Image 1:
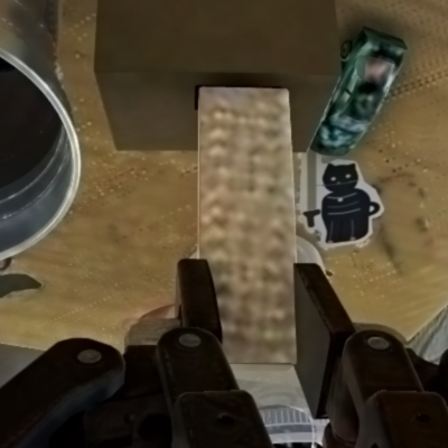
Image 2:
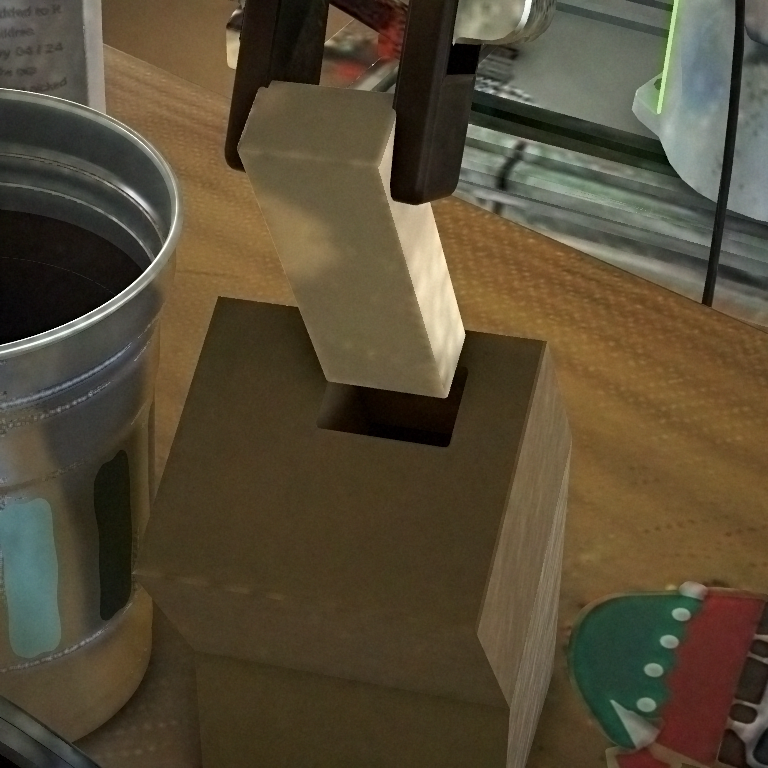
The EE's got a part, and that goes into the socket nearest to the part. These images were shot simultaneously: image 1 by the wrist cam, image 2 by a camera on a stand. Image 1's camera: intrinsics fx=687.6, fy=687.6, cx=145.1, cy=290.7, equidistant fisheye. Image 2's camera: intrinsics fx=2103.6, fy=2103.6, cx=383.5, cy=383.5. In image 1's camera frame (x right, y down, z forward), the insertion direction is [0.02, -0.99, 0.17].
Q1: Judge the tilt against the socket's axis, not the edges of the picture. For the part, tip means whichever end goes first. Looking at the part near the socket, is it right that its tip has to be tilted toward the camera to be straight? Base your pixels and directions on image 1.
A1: Yes
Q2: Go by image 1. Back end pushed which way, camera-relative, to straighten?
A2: Away from the camera.
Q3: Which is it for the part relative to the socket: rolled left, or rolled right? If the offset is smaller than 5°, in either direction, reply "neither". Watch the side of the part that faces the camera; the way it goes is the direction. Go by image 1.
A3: neither
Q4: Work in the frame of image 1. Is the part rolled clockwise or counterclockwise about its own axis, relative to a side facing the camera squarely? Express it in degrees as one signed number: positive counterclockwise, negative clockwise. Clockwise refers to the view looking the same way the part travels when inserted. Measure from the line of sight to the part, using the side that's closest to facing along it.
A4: -5
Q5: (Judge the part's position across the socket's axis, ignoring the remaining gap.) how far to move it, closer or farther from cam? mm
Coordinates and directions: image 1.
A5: farther, 7 mm
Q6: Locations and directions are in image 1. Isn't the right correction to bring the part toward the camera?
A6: No
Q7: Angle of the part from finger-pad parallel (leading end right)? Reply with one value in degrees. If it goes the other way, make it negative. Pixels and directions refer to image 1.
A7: 1
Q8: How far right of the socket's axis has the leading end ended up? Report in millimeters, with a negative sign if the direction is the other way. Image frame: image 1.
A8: 0
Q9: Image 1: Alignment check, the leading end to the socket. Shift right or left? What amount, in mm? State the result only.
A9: 0 mm
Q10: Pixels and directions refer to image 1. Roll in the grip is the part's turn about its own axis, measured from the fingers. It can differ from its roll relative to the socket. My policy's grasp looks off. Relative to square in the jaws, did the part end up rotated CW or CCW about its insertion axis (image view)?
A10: CCW
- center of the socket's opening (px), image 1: [240, 98]
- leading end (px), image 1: [242, 99]
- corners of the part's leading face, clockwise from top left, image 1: [198, 85], [288, 87], [281, 113], [198, 111]
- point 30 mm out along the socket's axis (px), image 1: [242, 196]
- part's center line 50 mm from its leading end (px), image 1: [245, 271]
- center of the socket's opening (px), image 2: [392, 397]
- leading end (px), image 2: [396, 358]
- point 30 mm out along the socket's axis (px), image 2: [361, 325]
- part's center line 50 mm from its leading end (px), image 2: [347, 209]
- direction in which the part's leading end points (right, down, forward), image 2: [0.17, 0.50, 0.85]
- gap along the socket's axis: 4 mm
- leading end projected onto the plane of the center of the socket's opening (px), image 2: [399, 366]
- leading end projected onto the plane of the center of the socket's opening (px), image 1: [241, 88]
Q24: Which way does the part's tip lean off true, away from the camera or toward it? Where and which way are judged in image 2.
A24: Toward
